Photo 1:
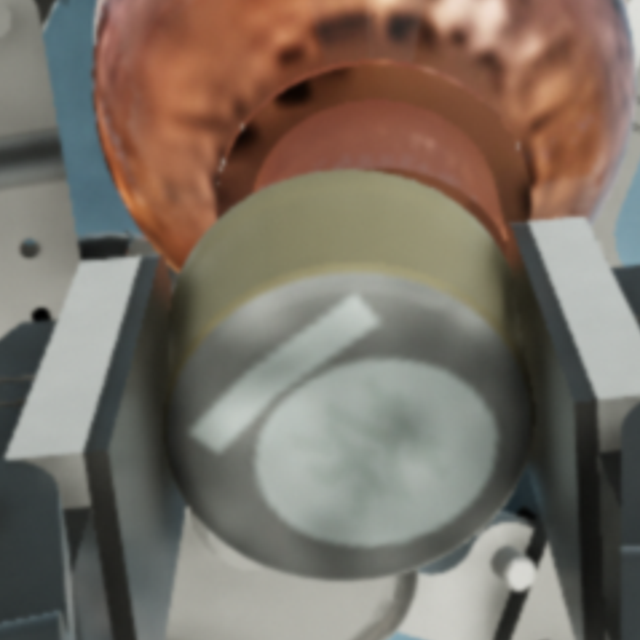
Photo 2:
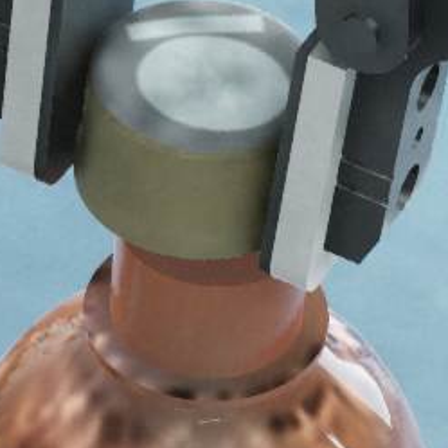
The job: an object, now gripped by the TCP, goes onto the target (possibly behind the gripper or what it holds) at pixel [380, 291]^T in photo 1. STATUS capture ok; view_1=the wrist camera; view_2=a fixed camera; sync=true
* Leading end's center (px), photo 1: (347, 327)
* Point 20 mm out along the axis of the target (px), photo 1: (385, 410)
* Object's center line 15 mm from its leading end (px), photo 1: (350, 418)
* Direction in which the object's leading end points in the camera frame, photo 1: [-0.13, -0.39, 0.91]
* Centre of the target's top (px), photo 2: (214, 217)
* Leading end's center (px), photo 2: (195, 175)
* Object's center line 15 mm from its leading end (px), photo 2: (204, 87)
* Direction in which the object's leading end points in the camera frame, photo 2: [-0.11, 0.73, 0.68]
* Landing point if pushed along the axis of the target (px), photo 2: (192, 209)
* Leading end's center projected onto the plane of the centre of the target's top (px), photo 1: (346, 295)
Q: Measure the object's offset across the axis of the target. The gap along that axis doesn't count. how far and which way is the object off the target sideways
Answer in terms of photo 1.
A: 3.0 mm left
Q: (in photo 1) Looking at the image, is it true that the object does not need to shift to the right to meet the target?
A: No
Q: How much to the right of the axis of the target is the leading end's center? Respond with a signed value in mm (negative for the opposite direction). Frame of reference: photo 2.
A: -2.8
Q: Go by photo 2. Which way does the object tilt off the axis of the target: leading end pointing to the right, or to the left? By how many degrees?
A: Left, 1°
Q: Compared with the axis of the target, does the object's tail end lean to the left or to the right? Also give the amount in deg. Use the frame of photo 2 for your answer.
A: Right, 1°
